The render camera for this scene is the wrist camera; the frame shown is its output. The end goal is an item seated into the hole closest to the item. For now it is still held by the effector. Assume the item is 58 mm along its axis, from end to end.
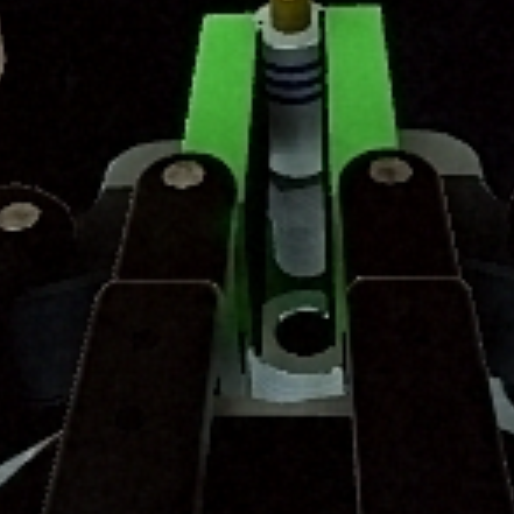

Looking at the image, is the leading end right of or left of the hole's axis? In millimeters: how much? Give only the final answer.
right, 1 mm
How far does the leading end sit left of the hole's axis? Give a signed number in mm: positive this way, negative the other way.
-1
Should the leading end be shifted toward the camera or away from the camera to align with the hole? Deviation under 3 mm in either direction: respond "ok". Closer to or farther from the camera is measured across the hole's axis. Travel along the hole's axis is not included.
toward
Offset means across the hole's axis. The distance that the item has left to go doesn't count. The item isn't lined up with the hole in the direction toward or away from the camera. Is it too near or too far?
Too far
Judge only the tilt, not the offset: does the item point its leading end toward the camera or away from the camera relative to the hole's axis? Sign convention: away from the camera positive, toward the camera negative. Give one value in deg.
8
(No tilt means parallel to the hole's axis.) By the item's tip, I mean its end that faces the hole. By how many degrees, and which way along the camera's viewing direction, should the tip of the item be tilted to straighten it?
8° toward the camera
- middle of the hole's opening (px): (305, 331)
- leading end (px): (304, 255)
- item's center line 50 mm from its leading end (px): (291, 26)
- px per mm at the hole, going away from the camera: 4.3
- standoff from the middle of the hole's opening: 13 mm
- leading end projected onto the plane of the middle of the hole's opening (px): (307, 311)
